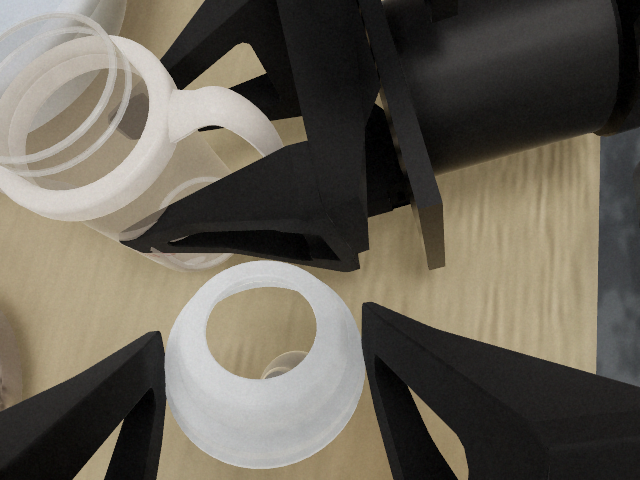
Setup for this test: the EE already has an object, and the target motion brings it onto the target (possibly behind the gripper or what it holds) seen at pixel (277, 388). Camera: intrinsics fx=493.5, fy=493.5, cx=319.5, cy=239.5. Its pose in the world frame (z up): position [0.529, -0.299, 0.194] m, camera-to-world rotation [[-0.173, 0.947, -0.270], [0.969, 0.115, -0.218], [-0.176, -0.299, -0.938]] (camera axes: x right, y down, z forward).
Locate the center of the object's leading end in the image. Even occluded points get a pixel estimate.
[266, 363]
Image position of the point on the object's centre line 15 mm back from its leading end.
[263, 340]
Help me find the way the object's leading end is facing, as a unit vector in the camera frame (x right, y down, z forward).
[-0.04, 0.57, 0.82]
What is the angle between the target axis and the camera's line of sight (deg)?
15
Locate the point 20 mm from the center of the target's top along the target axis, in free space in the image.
[256, 386]
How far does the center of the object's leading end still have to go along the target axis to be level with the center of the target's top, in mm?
Can't tell exactly when looking along the axis: about 9 to 25 mm. A side view would settle it.
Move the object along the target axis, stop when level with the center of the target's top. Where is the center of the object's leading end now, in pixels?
[278, 366]
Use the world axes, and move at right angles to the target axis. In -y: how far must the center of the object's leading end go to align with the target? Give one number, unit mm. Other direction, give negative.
-0.7
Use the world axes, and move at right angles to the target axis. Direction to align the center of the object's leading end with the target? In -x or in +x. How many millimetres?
6.0 mm +x
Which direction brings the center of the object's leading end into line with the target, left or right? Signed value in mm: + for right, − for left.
-0.4
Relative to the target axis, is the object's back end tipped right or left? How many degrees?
12° right
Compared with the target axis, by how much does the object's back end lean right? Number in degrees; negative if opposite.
12
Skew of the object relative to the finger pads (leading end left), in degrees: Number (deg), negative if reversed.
0
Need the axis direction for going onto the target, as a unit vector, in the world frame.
[0.00, 0.00, -1.00]
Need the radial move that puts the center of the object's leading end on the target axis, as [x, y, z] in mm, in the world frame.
[6.0, 0.7, 0.0]
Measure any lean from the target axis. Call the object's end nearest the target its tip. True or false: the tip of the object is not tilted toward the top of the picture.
True
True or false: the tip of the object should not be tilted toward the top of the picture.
False
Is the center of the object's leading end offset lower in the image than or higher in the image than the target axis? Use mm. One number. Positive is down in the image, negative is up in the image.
-6.1
